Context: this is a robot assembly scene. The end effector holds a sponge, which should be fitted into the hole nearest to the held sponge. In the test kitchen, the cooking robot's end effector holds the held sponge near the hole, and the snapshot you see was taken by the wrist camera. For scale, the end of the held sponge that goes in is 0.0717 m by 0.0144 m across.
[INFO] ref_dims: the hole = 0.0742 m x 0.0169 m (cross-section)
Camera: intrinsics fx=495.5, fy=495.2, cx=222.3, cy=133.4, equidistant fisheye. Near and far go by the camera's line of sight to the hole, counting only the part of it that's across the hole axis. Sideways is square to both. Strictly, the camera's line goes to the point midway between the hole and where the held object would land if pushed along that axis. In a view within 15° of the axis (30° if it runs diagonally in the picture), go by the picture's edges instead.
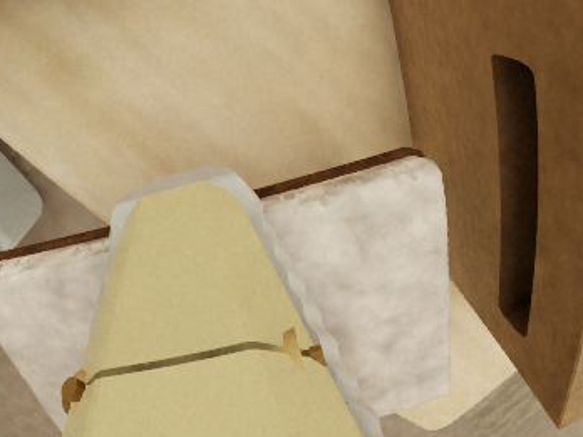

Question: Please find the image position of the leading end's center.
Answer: [445, 283]
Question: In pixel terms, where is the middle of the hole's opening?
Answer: [517, 211]
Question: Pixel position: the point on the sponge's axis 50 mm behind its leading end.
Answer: [243, 343]
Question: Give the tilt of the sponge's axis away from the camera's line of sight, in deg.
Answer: 74°
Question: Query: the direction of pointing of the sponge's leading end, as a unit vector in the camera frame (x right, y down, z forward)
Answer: [0.96, -0.27, -0.06]
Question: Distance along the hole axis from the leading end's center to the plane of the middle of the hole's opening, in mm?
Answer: 20.5 mm
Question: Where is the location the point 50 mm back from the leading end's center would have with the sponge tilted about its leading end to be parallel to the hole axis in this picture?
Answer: [242, 342]
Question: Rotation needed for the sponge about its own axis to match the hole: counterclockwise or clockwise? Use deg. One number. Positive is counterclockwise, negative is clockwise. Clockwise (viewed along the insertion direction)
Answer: 0
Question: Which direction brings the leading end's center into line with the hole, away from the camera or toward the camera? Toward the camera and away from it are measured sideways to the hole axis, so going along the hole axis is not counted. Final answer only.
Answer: Toward
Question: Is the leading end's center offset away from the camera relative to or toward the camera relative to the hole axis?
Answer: Away
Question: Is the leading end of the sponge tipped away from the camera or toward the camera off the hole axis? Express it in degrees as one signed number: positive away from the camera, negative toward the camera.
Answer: -1
